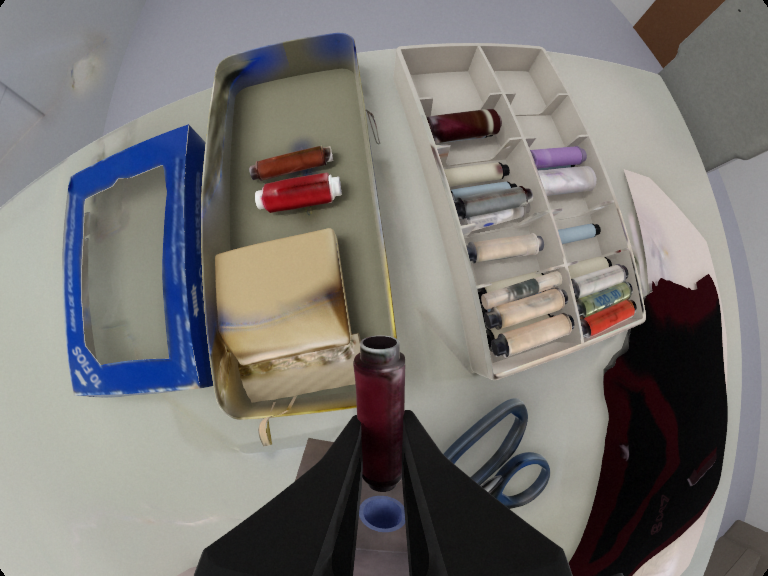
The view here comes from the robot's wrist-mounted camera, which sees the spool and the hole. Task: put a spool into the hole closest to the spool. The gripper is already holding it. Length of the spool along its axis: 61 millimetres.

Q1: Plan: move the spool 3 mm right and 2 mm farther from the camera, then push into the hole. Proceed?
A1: Not yet. Swing the spool's rear end 9 degrees right, pivoting on its leading end. Then make that move, and push it straight in.
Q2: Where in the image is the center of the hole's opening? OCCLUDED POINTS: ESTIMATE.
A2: [383, 513]
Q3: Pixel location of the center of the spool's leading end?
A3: [382, 481]
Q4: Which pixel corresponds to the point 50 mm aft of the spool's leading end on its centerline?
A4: [380, 373]
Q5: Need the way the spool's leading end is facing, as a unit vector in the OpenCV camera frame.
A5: [0.01, 0.97, 0.23]
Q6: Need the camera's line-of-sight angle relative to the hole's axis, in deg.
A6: 38 degrees
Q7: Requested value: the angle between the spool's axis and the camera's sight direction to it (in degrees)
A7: 43 degrees
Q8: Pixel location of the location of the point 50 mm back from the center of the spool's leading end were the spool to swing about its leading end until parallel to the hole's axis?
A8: [405, 375]
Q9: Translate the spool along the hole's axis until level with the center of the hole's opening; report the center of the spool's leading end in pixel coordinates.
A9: [374, 515]
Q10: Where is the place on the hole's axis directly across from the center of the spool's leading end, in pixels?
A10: [391, 479]
